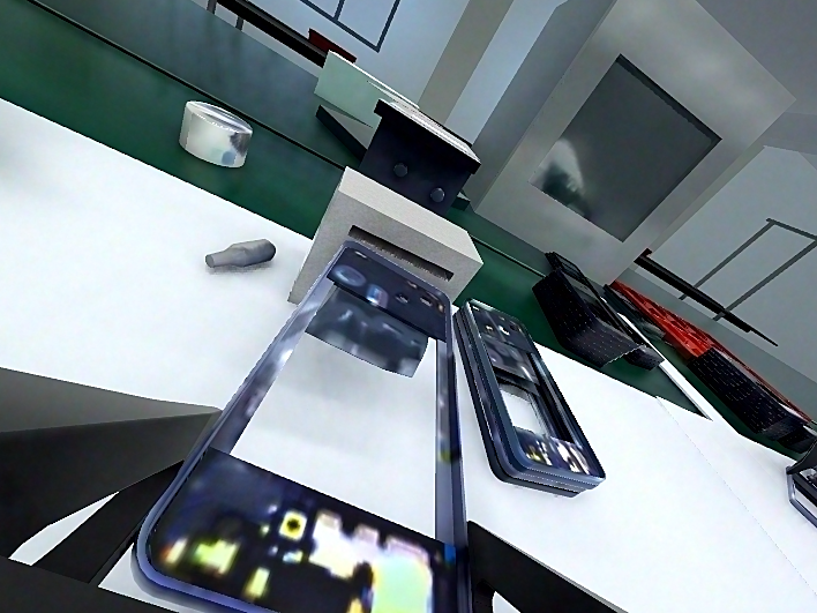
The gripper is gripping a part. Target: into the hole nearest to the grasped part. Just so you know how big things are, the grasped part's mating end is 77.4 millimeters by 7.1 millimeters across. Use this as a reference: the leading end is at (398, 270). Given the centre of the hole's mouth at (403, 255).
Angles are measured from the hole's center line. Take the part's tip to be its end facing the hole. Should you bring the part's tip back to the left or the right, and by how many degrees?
The left, 8°
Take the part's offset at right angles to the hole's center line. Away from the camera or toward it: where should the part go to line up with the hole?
Toward it
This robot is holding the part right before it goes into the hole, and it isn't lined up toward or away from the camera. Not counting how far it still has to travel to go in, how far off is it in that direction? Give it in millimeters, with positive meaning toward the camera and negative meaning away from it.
-3.8 mm
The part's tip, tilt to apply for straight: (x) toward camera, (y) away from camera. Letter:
x
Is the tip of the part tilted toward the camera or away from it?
away
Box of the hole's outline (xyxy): [347, 224, 454, 282]
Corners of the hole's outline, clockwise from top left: (352, 224), (454, 273), (448, 282), (347, 235)
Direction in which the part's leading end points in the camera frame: [0.07, -0.46, 0.88]
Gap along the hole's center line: 12.9 mm
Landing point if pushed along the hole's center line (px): (397, 260)
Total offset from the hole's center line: 5.8 mm
